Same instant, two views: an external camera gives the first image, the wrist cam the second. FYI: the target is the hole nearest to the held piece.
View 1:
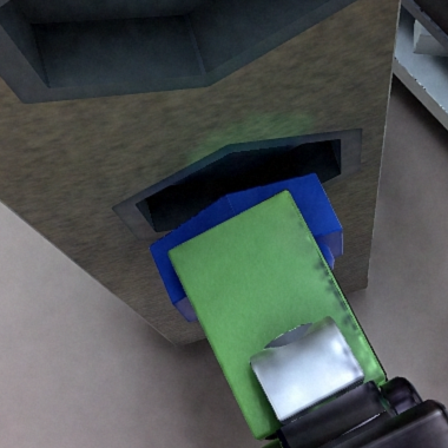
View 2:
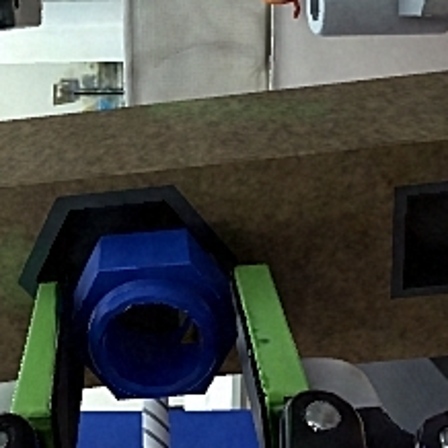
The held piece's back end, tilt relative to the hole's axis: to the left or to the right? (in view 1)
right
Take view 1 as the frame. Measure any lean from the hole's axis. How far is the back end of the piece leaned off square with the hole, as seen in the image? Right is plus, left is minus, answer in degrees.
7°
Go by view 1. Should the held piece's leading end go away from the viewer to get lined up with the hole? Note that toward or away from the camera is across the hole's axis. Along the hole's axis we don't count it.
no
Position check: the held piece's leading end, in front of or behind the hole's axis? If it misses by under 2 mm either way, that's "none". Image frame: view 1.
behind
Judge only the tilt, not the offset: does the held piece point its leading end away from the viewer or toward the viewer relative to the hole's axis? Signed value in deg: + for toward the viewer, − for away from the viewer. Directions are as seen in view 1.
-1
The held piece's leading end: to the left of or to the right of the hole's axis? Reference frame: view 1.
left
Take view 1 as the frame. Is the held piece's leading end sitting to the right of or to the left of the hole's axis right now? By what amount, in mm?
3.1 mm left
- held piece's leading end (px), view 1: (237, 222)
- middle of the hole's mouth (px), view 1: (243, 188)
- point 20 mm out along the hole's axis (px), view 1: (274, 286)
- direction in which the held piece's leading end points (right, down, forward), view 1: [-0.39, -0.87, 0.31]
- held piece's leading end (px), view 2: (151, 295)
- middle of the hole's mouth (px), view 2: (126, 271)
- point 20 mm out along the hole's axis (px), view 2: (129, 343)
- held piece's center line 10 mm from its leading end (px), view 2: (152, 327)
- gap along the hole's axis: 4.8 mm
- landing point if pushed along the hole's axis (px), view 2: (149, 279)
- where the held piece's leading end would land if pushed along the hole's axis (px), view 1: (230, 200)
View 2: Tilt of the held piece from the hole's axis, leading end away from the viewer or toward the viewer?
away
